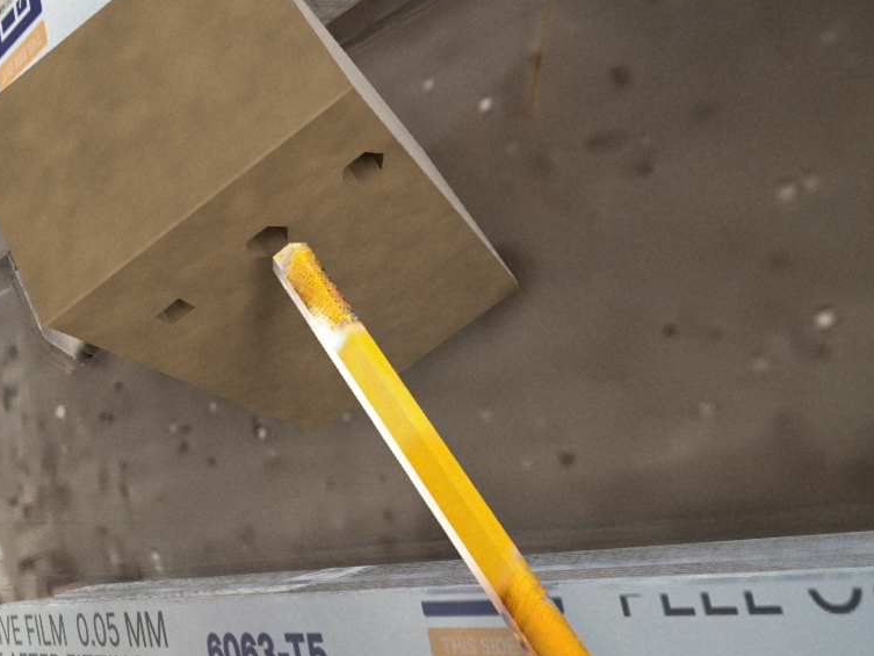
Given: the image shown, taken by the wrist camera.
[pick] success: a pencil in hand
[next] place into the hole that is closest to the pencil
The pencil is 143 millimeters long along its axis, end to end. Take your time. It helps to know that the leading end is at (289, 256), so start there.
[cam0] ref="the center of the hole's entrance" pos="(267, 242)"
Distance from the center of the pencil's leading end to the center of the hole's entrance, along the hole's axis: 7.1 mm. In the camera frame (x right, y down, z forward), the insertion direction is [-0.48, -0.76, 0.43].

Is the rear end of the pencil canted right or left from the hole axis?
right
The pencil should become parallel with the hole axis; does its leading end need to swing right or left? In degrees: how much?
2.6 deg right
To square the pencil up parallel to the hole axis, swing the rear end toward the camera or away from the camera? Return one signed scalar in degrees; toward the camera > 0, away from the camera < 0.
-0.8
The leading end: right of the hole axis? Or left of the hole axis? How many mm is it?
2 mm right
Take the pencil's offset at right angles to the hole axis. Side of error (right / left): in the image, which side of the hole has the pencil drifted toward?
Right
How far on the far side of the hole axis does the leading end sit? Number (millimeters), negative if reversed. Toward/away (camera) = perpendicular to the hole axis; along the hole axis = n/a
-3
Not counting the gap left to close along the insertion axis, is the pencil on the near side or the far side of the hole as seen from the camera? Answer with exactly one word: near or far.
near
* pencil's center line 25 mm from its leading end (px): (356, 356)
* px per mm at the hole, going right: 5.2
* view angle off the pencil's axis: 58.8 deg
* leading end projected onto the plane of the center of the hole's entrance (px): (273, 228)
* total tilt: 2.7 deg
